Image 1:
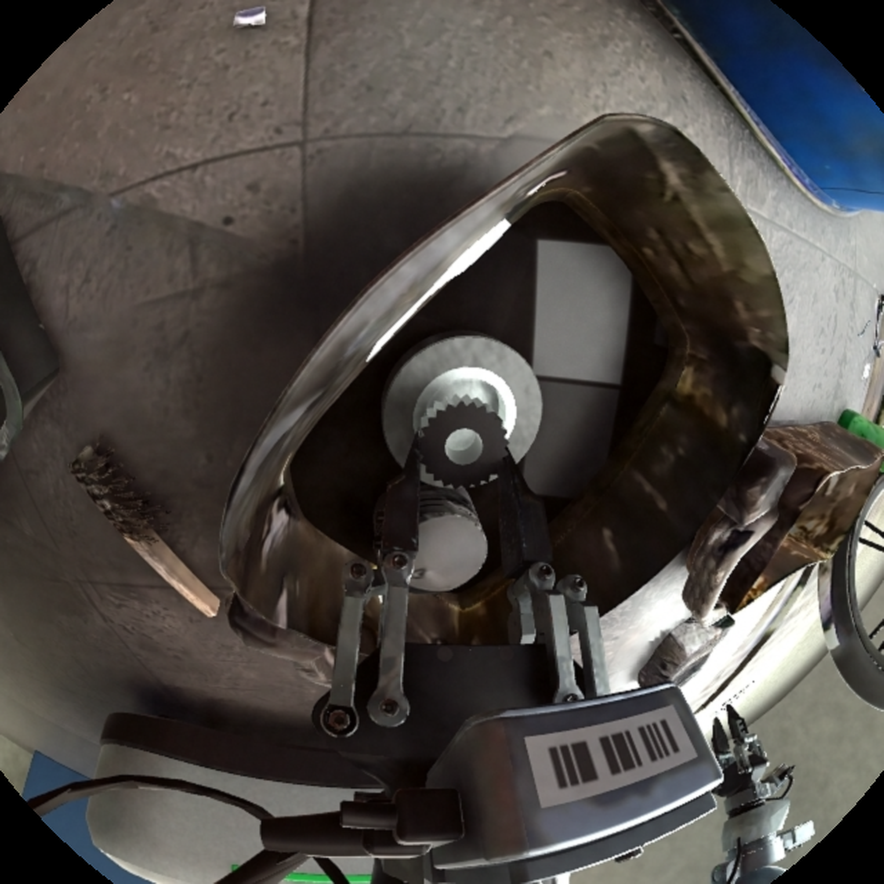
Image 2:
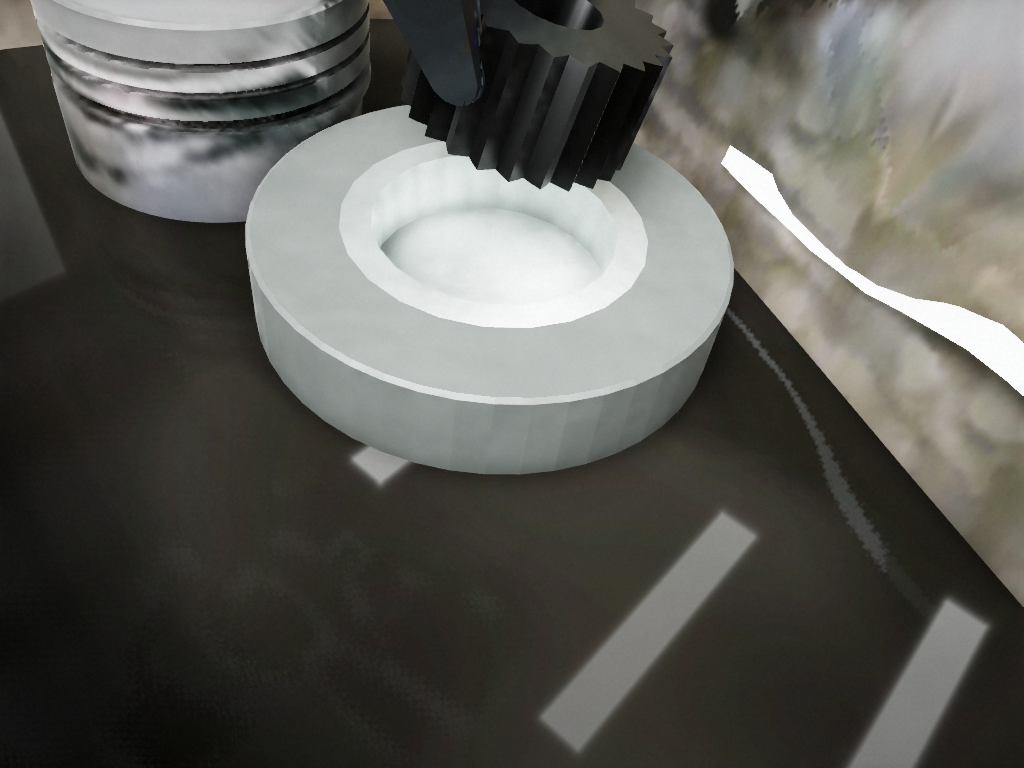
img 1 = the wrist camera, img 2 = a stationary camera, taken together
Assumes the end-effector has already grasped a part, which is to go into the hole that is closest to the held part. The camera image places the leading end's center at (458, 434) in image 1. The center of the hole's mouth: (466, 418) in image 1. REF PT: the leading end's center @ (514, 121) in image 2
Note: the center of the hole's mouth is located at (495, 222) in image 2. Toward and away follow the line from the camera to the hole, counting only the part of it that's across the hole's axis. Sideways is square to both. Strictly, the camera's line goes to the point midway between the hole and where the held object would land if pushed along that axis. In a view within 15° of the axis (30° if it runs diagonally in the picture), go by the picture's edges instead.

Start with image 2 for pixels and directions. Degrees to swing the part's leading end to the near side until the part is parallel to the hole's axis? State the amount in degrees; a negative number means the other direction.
-3

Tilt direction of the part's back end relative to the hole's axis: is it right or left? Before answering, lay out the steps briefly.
Leading end at (514, 121)
20 mm back along its center line: (554, 6)
If it were straight, that would be at (528, 3)
The difference has a component of 26.4 px right
At about 6.54 px/mm, that's 26.4 / 6.54 = 4.0 mm
Its back end leans asin(4.0 / 20) = 12° that way, so its leading end points left
Answer: right

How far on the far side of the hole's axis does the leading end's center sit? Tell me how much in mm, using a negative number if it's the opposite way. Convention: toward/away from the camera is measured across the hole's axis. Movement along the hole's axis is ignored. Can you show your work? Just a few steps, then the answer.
Image 2: leading end at (514, 121), hole at (495, 222)
Image 1: leading end at (458, 434), hole at (466, 418)
Let g be the gap along the axis, d the offset away from image 2's camera, and s the offset to the right in image 2
s ≈ 1.1 mm
In image 2 it looks 17.0 mm out along the axis: 0.81 g + 0.59 d = 17.0
In image 1 it looks -6.8 mm across the axis (right is positive): -0.98 d + 0.2 s = -6.8
Solving: g = 15.8 mm, d = 7.2 mm
Answer: 7.2
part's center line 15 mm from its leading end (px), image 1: (462, 443)
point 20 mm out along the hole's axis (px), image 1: (475, 434)
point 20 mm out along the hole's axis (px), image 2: (507, 120)
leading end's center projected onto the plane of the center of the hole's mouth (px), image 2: (504, 199)
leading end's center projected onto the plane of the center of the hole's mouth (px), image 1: (452, 421)
